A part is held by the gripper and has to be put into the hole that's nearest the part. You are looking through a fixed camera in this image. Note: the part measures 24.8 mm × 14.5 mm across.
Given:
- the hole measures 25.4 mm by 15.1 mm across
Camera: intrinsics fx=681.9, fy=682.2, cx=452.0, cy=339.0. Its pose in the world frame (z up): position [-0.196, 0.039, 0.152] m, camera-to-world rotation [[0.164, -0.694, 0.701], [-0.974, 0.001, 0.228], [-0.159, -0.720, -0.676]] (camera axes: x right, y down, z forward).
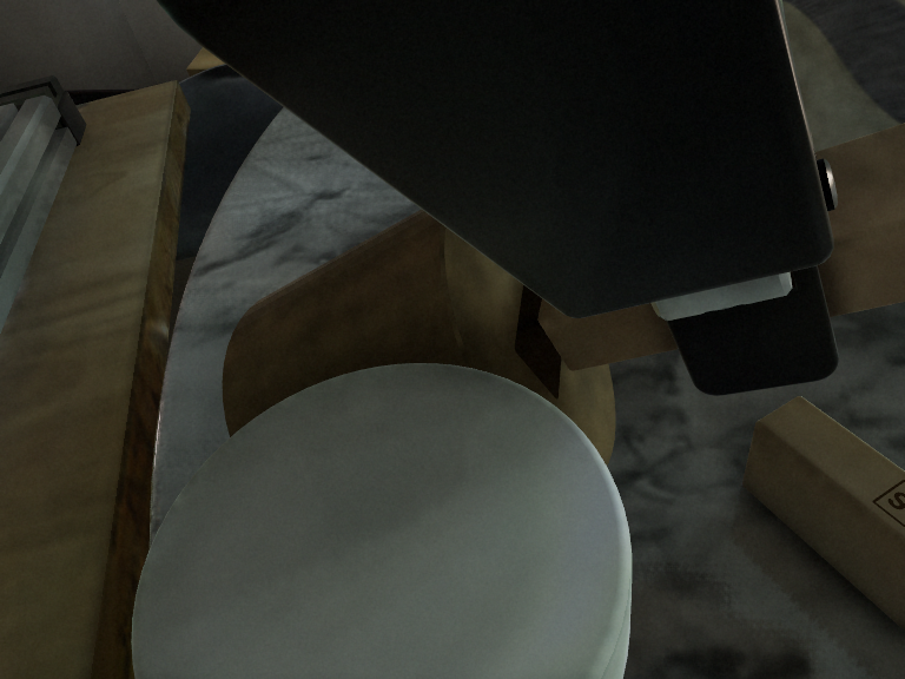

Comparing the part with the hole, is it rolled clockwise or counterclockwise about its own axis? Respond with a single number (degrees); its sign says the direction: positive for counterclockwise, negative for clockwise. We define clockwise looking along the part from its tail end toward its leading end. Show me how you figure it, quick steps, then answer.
Across its leading end, its midline runs from (545, 274) to (577, 328)
Matched to the hole, that would run from (545, 275) to (577, 327)
So it's rolled about 1° clockwise
Answer: -1
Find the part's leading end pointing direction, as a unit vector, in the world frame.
[0.08, 0.92, -0.37]
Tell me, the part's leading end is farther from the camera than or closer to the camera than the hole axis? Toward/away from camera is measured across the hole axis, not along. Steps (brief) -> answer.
Leading end at (561, 302), hole at (541, 328)
Gap along the axis ≈ 5.2 mm
Pushed straight in, it lands at (538, 311)
Its miss has a component of 3.2 px farther from the camera
Scale that way ≈ 2.06 px/mm
Offset = 3.2 / 2.06 = 1.6 mm
Answer: Farther
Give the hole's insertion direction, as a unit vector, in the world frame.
[0.00, 0.89, -0.46]
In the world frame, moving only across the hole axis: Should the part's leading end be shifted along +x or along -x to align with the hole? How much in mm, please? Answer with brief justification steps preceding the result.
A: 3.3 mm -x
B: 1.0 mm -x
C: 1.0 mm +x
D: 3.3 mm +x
Move down in the image ≈ 3.3 mm, along [-0.60, -0.37, -0.71]
Move farther from the camera ≈ -1.6 mm, along [0.80, -0.27, -0.53]
x: 3.3 × -0.6 + -1.6 × 0.8 = -3.3 mm
Answer: A
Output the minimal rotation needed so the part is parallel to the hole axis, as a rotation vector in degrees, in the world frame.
[-5, 2, 4]
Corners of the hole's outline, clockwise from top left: (526, 261), (564, 310), (558, 401), (513, 350)
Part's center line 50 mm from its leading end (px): (856, 222)
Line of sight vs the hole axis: 66°
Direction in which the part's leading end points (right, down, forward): [-0.83, 0.22, 0.52]
